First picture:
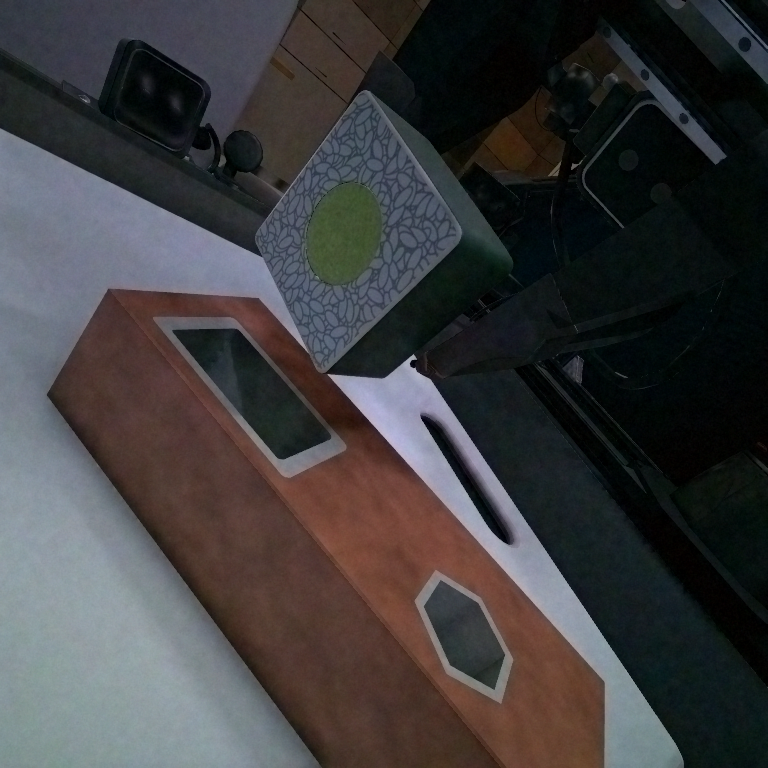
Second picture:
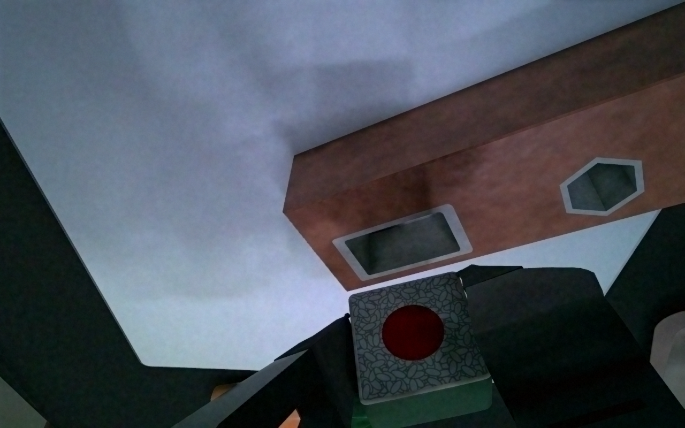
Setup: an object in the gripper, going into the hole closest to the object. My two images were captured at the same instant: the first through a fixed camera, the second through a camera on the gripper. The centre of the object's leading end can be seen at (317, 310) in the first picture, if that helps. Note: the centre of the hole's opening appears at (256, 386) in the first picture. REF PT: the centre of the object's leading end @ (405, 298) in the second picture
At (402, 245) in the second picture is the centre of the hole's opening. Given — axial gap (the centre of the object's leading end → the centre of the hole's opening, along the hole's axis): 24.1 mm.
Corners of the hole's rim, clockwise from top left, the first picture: (169, 329), (238, 328), (333, 437), (279, 461)
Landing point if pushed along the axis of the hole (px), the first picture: (256, 387)
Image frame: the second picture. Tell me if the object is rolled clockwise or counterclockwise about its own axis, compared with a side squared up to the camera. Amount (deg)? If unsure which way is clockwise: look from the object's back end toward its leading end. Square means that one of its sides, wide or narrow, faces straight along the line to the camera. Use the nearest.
1° clockwise
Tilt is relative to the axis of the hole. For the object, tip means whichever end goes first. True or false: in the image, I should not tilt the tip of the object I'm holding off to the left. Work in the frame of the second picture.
True
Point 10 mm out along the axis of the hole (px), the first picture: (280, 356)
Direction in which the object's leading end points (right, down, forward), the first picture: [-0.68, 0.56, 0.46]
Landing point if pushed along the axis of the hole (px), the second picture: (402, 245)
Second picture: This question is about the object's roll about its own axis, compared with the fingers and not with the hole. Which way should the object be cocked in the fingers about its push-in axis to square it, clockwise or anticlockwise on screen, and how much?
anticlockwise, 16°
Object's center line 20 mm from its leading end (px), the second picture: (418, 351)
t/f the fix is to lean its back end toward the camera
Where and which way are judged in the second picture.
true
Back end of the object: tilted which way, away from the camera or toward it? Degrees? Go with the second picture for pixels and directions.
Away from the camera, 2°
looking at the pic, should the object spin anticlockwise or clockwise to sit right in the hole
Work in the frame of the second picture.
anticlockwise
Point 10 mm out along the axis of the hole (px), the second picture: (403, 266)
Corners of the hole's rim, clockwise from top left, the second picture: (343, 241), (441, 210), (461, 250), (368, 275)
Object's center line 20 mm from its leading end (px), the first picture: (380, 246)
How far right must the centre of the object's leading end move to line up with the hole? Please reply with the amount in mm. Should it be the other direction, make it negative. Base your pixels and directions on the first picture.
0
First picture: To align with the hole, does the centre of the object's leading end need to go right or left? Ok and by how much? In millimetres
0 mm
